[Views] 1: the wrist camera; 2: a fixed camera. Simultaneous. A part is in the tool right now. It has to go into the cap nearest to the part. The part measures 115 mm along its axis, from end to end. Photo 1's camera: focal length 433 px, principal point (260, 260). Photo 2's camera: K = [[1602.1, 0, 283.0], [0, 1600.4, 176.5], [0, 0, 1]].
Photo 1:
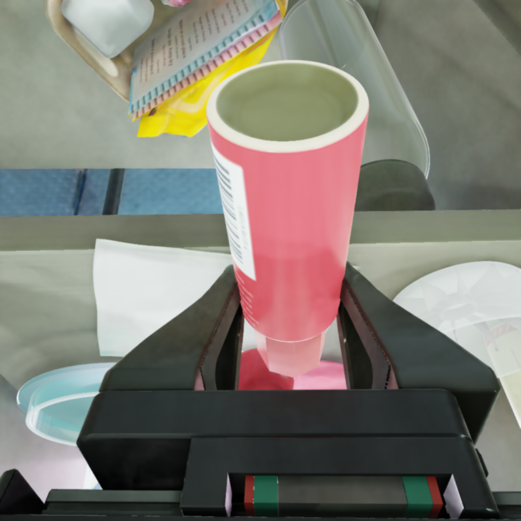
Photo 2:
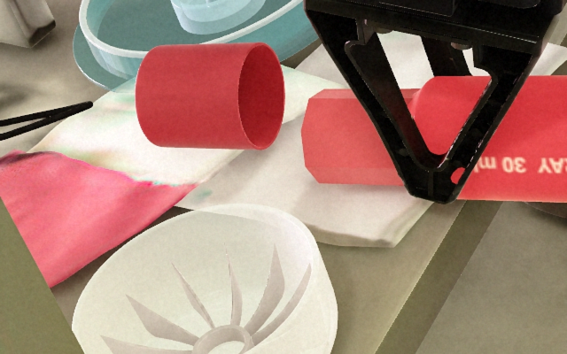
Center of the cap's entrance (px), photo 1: (257, 380)
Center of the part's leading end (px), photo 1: (290, 346)
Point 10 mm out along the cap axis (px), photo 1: (255, 371)
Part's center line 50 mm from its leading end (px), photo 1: (289, 276)
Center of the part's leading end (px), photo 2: (321, 136)
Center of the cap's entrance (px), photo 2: (261, 96)
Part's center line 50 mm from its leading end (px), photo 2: (479, 137)
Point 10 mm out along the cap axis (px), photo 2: (290, 96)
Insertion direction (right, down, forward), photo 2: [-0.90, -0.02, 0.44]
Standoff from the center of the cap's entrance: 25.8 mm
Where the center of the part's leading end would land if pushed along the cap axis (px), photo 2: (245, 135)
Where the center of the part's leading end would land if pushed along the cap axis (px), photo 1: (292, 372)
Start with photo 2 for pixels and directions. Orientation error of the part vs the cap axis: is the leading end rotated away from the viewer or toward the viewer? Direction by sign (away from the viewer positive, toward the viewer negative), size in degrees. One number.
1
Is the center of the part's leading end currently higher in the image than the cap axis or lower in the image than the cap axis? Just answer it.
Lower
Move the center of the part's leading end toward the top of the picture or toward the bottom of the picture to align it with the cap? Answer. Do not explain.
Up
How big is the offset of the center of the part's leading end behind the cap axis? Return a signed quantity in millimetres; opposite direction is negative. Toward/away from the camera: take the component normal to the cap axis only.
-11.4
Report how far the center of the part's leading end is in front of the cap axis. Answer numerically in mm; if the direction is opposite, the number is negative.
11.4
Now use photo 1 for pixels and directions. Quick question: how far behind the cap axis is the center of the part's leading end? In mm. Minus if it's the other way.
2.1
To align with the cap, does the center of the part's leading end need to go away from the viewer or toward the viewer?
Toward
